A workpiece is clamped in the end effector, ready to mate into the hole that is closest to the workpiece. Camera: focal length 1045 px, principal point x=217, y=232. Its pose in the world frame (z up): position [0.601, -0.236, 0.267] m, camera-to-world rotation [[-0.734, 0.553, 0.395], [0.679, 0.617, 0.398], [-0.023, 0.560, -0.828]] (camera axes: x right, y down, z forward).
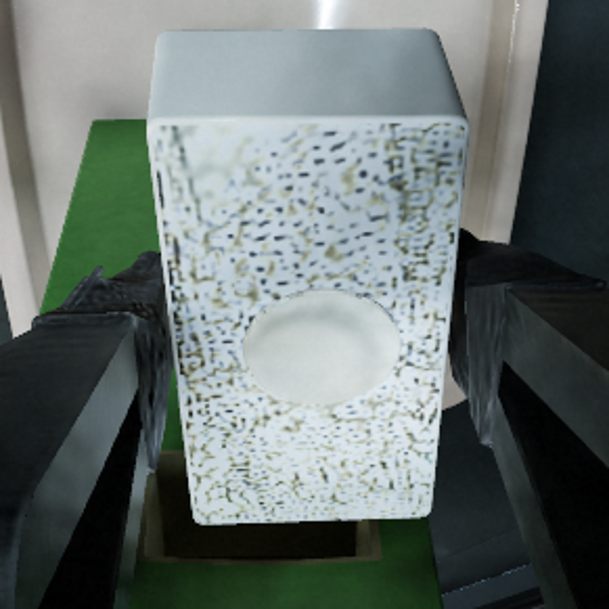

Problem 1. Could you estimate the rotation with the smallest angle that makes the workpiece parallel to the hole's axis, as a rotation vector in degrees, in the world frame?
[3, -3, -1]
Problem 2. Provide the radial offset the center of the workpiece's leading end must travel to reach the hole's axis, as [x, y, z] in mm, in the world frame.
[6.3, -5.4, -4.0]
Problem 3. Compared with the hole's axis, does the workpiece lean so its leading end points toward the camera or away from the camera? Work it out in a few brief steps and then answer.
Leading end at x=307, y=466
50 mm back along its center line: x=303, y=218
If it were straight, that would be at x=310, y=202
The difference has a component of 14.7 px toward the camera
At about 4.12 px/mm, that's 14.7 / 4.12 = 3.6 mm
Its tail end leans asin(3.6 / 50) = 4° that way, so its leading end points away from the camera
=> away
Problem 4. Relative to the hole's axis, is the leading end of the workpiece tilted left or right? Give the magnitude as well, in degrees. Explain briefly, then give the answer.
Leading end at x=307, y=466
50 mm back along its center line: x=303, y=218
If it were straight, that would be at x=310, y=202
The difference has a component of 7.9 px left
At about 7.6 px/mm, that's 7.9 / 7.6 = 1.0 mm
Its tail end leans asin(1.0 / 50) = 1° that way, so its leading end points right
=> right, 1 degree
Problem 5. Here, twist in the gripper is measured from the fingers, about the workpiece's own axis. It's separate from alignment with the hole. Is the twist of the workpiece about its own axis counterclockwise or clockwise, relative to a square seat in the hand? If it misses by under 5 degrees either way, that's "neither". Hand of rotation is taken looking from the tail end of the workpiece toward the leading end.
neither
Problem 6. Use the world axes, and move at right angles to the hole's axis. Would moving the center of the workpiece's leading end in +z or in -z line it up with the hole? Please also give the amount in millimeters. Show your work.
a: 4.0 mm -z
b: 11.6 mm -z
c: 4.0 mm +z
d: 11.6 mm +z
Move right ≈ -8.3 mm, along [-0.76, 0.65, 0.02]
Move away from the camera ≈ 3.8 mm, along [-0.02, 0.01, -1.00]
z: -8.3 × 0.02 + 3.8 × -1.0 = -4.0 mm
=> a
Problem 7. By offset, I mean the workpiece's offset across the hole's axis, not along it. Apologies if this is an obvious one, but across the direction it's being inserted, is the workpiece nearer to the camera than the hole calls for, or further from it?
nearer
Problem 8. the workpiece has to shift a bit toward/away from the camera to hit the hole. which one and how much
away, 3.8 mm
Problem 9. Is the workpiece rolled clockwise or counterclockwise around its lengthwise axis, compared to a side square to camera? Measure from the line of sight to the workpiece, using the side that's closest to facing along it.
counterclockwise
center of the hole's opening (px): x=257, y=503
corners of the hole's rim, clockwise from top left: x=154, y=454, x=361, y=452, x=373, y=559, x=142, y=560
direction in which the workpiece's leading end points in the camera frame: [0.06, 0.79, 0.62]
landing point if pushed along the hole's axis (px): x=306, y=521
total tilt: 4 degrees
